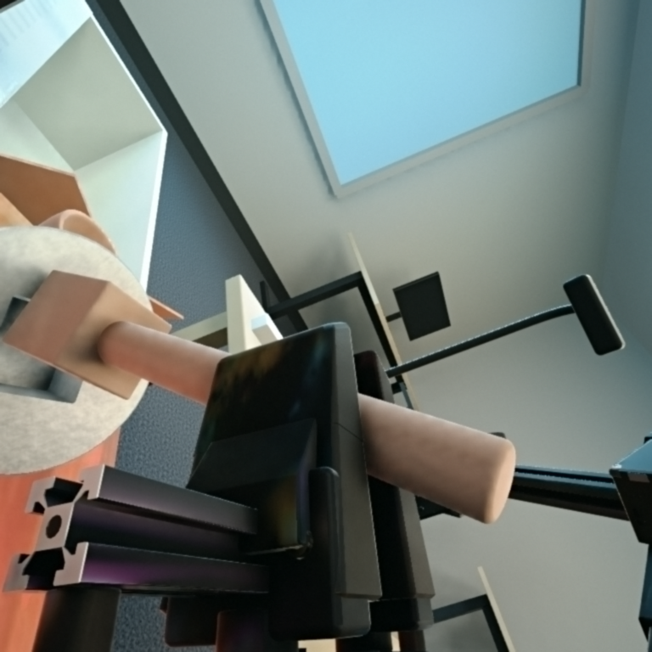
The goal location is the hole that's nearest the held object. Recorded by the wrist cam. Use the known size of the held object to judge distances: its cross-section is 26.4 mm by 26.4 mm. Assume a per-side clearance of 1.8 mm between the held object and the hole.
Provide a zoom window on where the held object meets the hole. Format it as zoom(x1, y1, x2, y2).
zoom(0, 170, 300, 470)
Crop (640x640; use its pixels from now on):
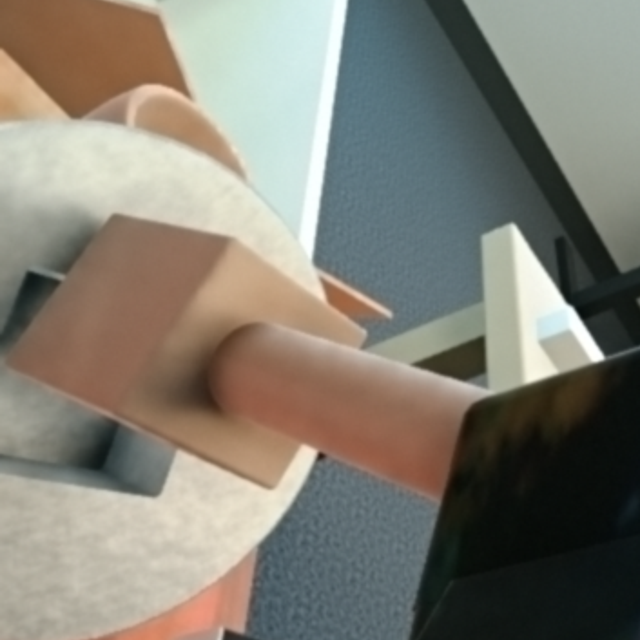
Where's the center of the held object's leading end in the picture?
x=135, y=329
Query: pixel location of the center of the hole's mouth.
x=98, y=388
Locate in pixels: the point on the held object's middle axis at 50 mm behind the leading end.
x=333, y=395
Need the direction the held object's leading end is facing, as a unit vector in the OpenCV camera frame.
[-0.81, -0.17, 0.56]
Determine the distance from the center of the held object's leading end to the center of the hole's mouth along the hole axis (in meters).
0.0035 m
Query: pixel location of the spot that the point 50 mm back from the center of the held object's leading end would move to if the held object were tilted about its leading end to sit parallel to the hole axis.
x=314, y=375
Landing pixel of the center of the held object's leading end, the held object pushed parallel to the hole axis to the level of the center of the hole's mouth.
x=125, y=326
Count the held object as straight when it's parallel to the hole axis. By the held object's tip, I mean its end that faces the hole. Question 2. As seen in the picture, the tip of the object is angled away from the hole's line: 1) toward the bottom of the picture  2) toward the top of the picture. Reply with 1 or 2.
2
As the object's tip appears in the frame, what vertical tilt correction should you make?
Tip tilted down
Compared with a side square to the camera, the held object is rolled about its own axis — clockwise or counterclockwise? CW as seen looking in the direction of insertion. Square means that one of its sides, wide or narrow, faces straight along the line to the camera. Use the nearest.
Clockwise
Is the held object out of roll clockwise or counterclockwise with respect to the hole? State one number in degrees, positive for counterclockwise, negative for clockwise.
-13
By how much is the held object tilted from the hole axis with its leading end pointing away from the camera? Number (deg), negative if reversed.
-4
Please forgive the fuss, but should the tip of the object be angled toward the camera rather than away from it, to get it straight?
No
